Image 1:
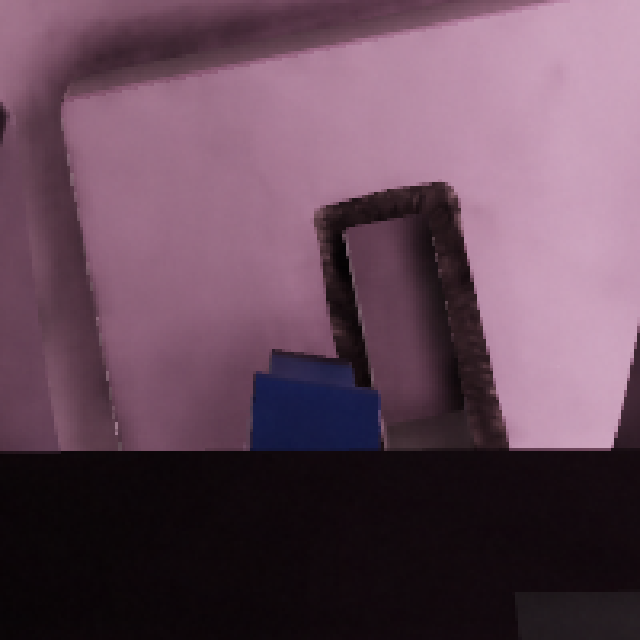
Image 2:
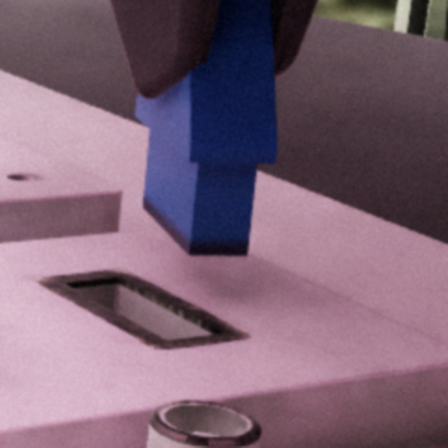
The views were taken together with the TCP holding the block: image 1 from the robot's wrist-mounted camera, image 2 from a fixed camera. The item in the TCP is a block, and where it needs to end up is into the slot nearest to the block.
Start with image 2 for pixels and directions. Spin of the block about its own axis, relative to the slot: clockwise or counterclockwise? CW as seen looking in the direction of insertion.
Clockwise
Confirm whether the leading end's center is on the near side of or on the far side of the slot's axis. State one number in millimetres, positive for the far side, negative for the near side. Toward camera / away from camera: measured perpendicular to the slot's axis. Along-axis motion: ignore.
+11.7
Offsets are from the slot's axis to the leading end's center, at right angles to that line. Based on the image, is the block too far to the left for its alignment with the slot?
No
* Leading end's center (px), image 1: x=295, y=476
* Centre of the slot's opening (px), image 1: x=408, y=340
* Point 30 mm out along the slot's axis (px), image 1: x=433, y=482
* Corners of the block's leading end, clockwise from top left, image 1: x=271, y=348, x=351, y=360, x=320, y=606, x=238, y=593
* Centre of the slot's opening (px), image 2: x=141, y=307
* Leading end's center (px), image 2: x=192, y=230
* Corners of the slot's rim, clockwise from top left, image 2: x=62, y=282, x=118, y=276, x=225, y=333, x=166, y=340
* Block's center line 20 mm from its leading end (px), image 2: x=210, y=51
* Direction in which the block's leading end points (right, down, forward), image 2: [-0.05, 0.96, 0.27]
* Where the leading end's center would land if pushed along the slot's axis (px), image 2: x=187, y=279
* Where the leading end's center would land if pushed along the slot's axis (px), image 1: x=295, y=449
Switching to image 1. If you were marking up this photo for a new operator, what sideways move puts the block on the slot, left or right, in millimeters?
Right, 9.9 mm
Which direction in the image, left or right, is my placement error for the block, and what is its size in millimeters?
Left, 9.9 mm
